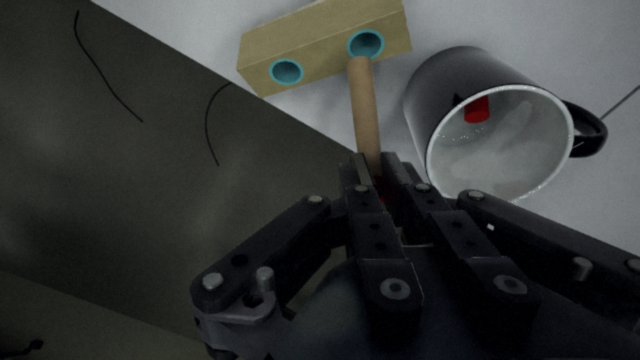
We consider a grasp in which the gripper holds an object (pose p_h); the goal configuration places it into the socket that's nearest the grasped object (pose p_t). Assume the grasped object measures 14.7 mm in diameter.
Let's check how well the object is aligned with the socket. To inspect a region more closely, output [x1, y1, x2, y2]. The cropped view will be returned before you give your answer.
[290, 0, 430, 140]
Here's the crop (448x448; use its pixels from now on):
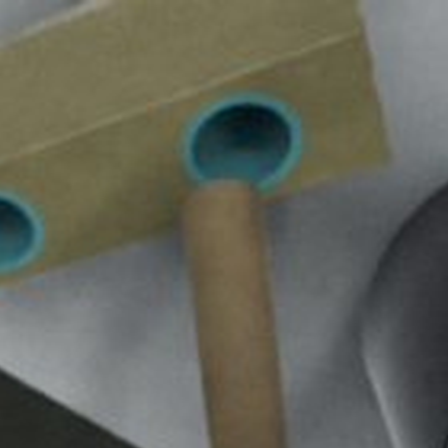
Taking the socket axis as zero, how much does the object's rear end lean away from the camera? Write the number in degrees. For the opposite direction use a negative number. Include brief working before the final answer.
If it were straight, the object would be seen about 43° from end-on
It's seen about 49° from end-on
Its rear end leans 49 - 43 = 6° farther from the camera, so its leading end points closer to the camera
Final answer: 6
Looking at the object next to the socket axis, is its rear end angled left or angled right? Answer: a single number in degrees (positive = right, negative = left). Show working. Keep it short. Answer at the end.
Leading end at (222,208)
30 mm back along its center line: (237,345)
If it were straight, that would be at (233,333)
The difference has a component of 3.0 px right
At about 5.88 px/mm, that's 3.0 / 5.88 = 0.5 mm
Its rear end leans asin(0.5 / 30) = 1° that way, so its leading end points left
Final answer: 1
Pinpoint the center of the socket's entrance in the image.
(241,146)
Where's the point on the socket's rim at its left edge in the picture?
(192,154)
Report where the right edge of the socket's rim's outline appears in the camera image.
(291,138)
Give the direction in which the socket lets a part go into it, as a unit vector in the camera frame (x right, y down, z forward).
[-0.01, -0.88, 0.48]
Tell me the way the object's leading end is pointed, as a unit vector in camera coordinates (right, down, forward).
[-0.04, -0.92, 0.38]
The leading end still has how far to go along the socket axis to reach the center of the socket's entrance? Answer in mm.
15.5 mm
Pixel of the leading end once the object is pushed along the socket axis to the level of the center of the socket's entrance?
(216,150)
